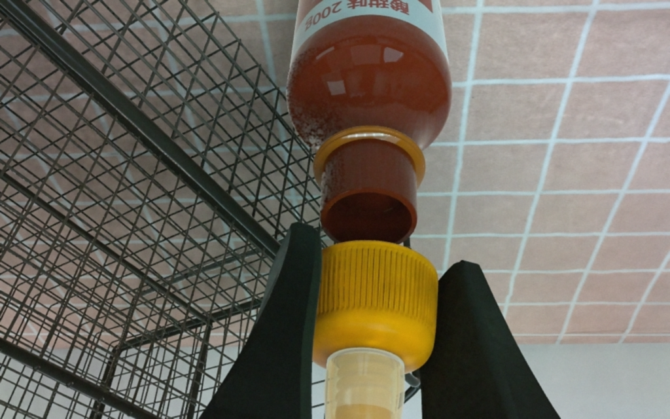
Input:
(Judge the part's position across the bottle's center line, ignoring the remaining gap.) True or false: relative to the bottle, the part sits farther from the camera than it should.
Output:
True
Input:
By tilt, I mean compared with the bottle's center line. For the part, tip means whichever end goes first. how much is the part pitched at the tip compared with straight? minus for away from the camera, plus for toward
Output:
+4.6°
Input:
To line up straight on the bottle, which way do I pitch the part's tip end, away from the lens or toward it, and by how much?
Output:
Away from the lens, 4.6°
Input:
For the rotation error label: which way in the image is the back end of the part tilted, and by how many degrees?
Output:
Left, 2.1°
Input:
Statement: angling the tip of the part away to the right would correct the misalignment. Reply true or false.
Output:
false
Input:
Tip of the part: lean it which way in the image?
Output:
Left
